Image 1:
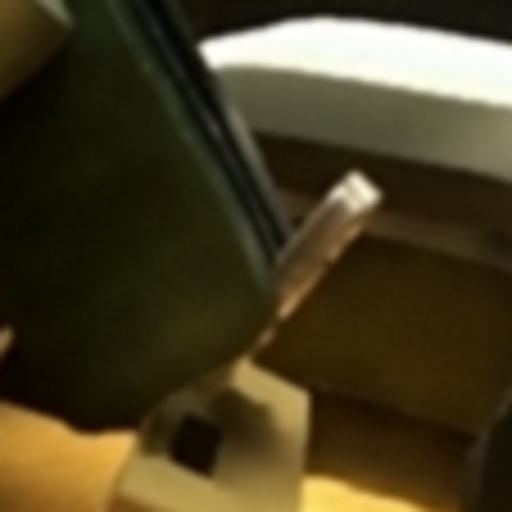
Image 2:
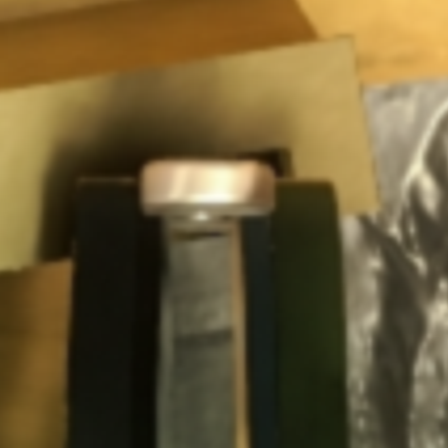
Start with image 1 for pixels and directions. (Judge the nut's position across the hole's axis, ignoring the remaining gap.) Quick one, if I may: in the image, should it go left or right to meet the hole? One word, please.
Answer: right
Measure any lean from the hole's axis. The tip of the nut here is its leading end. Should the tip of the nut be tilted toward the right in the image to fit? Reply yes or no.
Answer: yes
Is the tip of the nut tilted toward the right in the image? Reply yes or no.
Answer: no
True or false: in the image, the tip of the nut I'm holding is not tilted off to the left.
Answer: False
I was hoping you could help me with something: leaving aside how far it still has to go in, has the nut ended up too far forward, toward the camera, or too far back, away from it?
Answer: back
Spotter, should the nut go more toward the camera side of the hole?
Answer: Yes
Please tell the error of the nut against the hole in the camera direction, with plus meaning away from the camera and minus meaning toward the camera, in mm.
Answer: +3 mm
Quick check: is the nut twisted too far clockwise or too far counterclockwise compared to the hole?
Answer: clockwise
